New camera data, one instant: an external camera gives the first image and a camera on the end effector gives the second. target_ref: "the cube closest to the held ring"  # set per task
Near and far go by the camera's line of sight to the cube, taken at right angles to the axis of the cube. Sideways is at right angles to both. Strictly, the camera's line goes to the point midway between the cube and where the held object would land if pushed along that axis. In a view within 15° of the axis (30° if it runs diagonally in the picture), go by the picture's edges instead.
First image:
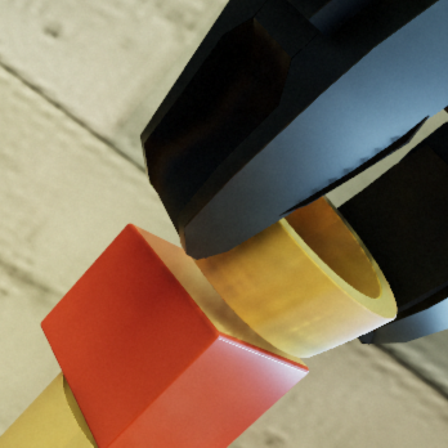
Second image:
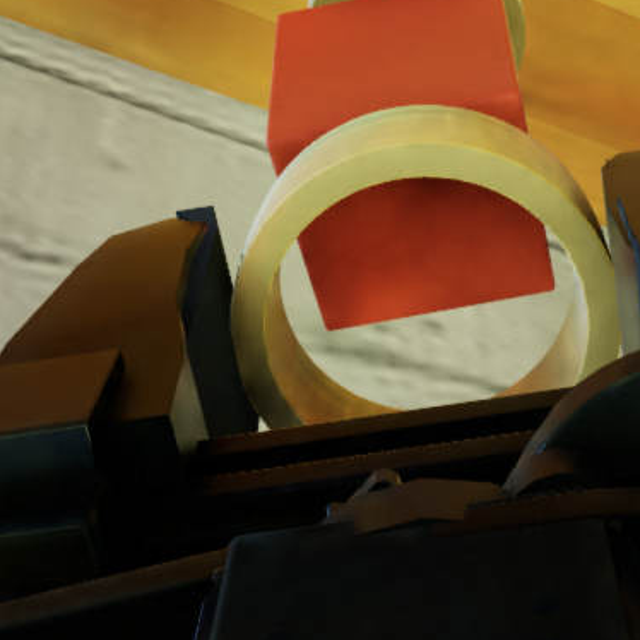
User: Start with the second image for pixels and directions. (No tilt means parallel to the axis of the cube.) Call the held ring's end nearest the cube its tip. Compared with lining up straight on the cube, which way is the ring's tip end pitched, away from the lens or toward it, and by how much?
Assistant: Away from the lens, 16°

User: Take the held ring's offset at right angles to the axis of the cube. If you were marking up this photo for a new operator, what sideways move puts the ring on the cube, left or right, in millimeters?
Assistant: Left, 0.7 mm

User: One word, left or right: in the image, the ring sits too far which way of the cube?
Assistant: right

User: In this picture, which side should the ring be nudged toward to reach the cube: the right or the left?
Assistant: It should be nudged toward the left.

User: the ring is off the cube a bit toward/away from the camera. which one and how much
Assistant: away, 2.3 mm

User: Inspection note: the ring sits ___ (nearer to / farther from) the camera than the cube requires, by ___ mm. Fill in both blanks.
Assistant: Farther from, 2.3 mm
